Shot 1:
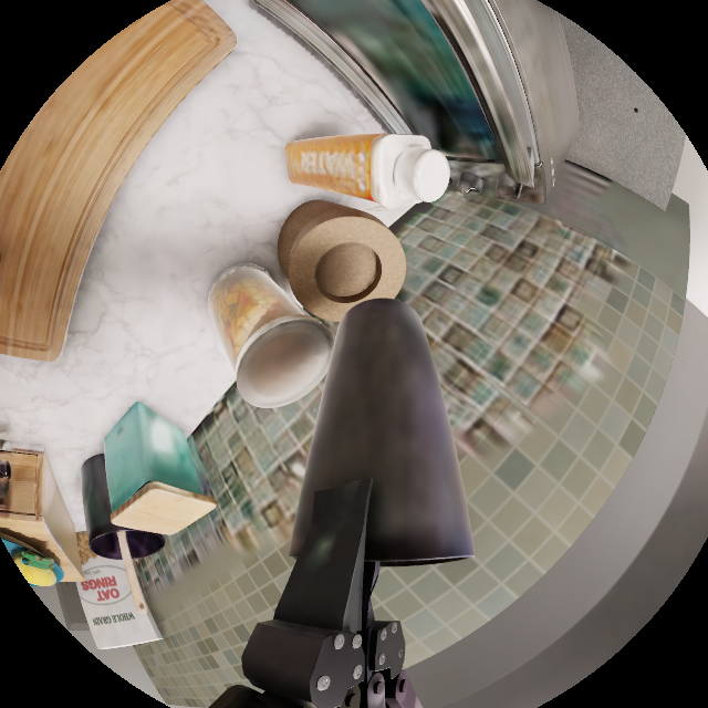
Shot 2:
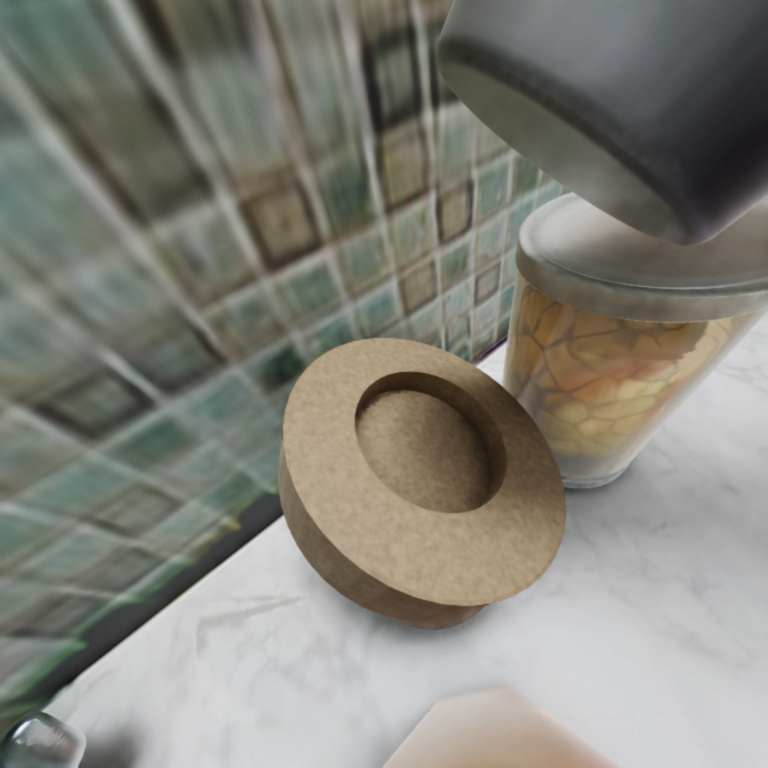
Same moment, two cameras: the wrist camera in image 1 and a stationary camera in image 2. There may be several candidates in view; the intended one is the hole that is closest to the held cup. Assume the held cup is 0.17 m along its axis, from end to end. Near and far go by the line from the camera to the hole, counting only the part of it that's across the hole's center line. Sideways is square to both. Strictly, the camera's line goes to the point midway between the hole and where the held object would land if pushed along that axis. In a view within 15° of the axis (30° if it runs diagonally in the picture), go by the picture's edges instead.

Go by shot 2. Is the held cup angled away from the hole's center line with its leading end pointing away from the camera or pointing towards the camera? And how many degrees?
towards, 8 deg
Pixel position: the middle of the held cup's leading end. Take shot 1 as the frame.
(380, 332)
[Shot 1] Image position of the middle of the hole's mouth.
(348, 274)
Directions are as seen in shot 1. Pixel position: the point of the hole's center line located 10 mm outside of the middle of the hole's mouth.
(349, 278)
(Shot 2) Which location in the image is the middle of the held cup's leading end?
(557, 161)
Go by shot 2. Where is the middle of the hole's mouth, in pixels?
(433, 429)
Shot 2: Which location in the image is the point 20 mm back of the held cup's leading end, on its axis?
(642, 47)
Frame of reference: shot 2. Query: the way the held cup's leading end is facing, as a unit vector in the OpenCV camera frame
[-0.47, 0.65, 0.60]
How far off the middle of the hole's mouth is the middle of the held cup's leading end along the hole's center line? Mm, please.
101.6 mm
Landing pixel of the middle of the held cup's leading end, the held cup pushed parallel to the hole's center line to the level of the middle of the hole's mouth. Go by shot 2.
(406, 420)
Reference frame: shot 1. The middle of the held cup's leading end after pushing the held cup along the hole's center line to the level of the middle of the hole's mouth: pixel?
(360, 276)
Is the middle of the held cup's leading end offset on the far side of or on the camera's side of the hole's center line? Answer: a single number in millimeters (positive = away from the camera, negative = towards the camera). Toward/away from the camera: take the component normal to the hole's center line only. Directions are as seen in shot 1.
7.5
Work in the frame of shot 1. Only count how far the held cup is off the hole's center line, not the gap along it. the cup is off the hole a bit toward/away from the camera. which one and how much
away, 7.5 mm
